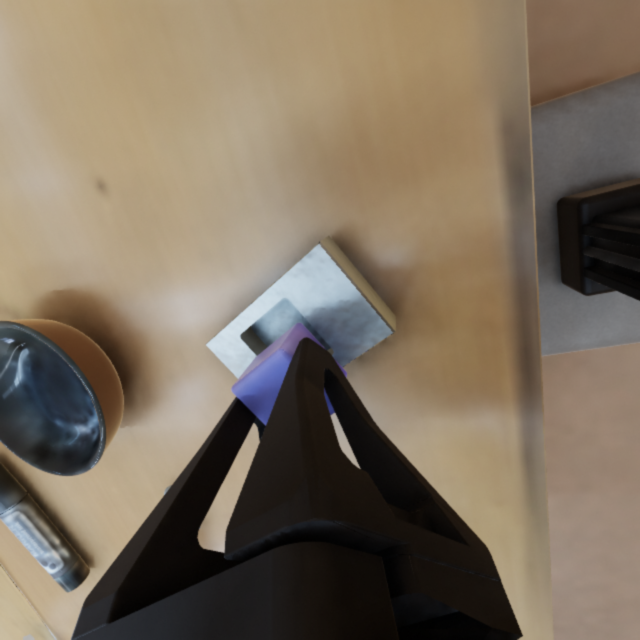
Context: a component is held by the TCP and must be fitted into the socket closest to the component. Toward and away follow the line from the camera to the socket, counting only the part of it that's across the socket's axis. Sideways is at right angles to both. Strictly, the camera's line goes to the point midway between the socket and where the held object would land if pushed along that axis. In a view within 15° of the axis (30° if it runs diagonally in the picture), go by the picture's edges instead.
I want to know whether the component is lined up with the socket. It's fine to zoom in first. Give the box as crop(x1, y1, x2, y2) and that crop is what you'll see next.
crop(180, 220, 410, 450)
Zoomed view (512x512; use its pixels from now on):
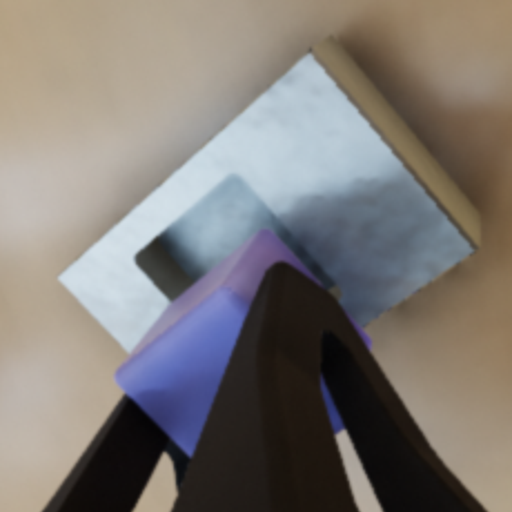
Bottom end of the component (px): (268, 323)
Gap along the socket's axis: 3.7 mm
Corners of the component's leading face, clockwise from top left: (165, 306), (267, 221), (376, 340), (269, 414)
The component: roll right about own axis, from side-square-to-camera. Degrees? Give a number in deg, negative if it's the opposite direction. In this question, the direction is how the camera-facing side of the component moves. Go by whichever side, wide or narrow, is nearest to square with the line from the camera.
23
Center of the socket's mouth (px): (235, 276)
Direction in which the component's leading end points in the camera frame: [0.19, -0.35, 0.92]
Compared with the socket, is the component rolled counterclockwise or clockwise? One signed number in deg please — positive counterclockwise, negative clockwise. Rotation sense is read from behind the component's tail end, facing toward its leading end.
1
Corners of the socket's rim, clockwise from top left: (130, 258), (234, 169), (346, 295), (236, 373)
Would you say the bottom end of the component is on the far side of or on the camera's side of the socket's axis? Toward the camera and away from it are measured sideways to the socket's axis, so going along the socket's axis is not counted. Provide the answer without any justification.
Far side
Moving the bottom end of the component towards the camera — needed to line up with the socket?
Yes
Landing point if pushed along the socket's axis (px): (273, 314)
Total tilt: 1°
